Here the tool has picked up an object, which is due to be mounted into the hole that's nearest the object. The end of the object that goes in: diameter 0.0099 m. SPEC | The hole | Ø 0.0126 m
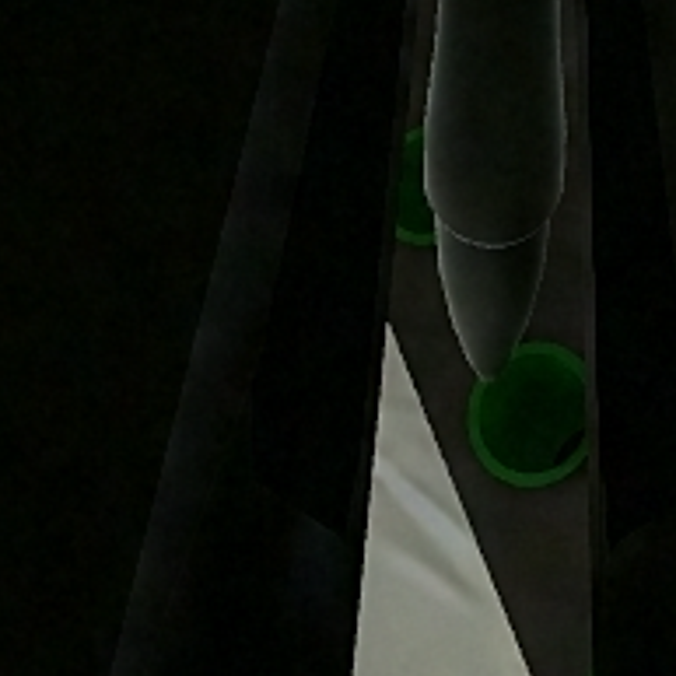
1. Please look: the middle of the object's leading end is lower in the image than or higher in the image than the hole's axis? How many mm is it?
0.4 mm lower
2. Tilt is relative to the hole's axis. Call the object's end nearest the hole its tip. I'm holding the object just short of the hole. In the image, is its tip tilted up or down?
Down
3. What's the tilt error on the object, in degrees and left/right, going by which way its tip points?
17° left
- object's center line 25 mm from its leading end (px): (491, 260)
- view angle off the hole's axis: 21 degrees
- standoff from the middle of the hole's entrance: 16.0 mm
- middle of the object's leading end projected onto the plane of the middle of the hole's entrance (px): (529, 416)
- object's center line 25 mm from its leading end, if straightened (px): (409, 298)
